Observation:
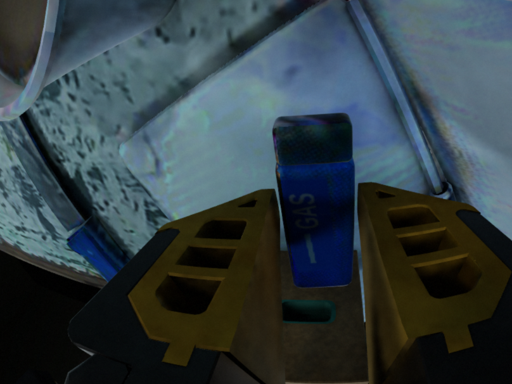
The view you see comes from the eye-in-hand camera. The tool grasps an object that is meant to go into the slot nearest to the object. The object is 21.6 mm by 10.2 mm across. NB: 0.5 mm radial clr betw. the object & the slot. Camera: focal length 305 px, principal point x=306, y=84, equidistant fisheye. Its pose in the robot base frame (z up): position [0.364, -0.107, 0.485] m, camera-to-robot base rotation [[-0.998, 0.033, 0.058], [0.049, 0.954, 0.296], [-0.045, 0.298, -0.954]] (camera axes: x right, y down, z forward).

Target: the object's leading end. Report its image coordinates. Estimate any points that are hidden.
x=322, y=279
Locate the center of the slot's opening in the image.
x=305, y=311
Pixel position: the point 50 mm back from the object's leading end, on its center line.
x=315, y=173
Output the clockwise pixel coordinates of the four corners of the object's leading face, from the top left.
x=295, y=271, x=349, y=268, x=351, y=287, x=294, y=290
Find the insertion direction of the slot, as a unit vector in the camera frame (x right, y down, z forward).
[0.05, 0.95, 0.30]
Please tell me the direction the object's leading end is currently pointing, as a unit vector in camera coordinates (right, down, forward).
[0.07, 0.95, 0.29]
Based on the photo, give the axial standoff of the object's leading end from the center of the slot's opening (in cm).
2.77 cm
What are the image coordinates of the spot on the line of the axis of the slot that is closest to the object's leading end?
x=301, y=276
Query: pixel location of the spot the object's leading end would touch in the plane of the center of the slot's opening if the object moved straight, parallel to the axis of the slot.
x=323, y=314
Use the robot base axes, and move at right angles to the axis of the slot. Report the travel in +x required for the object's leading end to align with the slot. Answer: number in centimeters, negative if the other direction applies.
+0.80
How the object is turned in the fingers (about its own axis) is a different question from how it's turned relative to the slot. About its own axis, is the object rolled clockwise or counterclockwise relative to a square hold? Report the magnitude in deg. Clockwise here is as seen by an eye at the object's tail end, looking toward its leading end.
0°
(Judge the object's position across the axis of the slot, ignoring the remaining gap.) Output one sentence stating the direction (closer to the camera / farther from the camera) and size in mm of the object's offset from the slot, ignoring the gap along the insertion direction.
The object is 2.1 mm closer to the camera.
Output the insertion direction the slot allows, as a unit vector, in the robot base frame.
[0.00, 1.00, 0.00]
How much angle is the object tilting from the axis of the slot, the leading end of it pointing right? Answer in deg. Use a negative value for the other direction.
+1
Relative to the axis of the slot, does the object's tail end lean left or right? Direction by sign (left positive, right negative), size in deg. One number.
+1
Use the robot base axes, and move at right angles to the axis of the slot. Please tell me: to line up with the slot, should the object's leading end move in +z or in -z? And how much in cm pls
-z, 0.15 cm
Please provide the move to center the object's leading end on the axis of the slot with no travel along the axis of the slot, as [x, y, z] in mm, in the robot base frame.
[8.0, 0.0, -1.5]
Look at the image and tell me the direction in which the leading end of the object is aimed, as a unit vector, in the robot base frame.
[-0.02, 1.00, 0.00]
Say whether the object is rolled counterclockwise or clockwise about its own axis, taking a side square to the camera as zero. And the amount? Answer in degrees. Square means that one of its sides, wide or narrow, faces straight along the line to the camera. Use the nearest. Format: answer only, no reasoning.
clockwise, 1°
